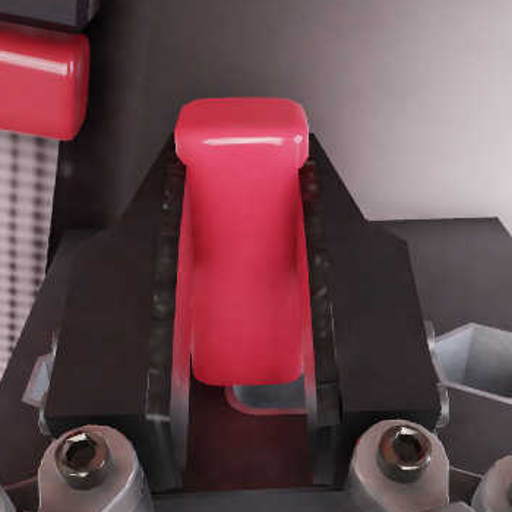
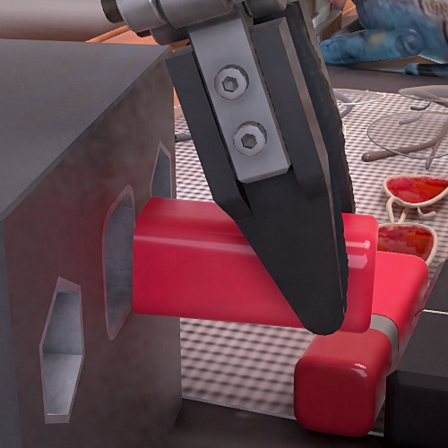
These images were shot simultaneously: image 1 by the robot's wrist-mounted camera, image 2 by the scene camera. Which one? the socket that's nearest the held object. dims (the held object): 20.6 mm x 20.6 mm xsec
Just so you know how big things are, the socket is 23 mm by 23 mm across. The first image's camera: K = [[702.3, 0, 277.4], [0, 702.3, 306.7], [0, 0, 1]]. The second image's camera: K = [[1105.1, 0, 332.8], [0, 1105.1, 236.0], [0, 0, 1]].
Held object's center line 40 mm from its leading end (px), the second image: (344, 271)
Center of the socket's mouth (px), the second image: (120, 260)
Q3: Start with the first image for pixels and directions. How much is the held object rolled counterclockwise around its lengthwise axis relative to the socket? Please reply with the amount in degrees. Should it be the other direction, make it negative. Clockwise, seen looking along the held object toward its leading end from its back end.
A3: -1.5
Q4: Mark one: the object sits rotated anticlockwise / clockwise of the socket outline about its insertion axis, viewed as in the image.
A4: clockwise
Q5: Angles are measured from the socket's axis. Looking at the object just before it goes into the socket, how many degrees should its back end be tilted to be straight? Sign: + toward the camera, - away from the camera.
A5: +2.4°
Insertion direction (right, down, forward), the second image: [-1.00, -0.04, 0.05]
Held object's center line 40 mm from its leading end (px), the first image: (242, 148)
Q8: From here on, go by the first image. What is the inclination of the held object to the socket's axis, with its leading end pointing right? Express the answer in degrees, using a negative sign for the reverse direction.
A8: -0.3
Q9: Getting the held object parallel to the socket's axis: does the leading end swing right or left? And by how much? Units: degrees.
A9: Right, 0.3 degrees
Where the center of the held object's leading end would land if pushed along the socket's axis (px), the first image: (248, 363)
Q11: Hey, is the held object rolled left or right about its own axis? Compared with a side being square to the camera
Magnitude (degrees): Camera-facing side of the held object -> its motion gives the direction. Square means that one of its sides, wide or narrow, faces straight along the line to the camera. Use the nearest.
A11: Left, 1.1 degrees
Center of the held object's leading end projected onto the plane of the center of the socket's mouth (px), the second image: (131, 253)
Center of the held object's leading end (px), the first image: (248, 352)
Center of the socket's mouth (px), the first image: (293, 368)
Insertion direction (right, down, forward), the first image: [0.00, 0.84, 0.55]
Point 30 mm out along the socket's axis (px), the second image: (276, 268)
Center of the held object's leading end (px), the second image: (144, 254)
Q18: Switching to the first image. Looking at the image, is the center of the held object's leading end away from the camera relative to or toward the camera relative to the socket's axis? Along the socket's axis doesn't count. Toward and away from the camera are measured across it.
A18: Away
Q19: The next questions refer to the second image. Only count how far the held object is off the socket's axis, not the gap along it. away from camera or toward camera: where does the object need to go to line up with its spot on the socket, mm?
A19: toward camera, 8.6 mm
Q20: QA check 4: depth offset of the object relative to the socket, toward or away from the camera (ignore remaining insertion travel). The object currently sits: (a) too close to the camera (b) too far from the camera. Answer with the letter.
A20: b
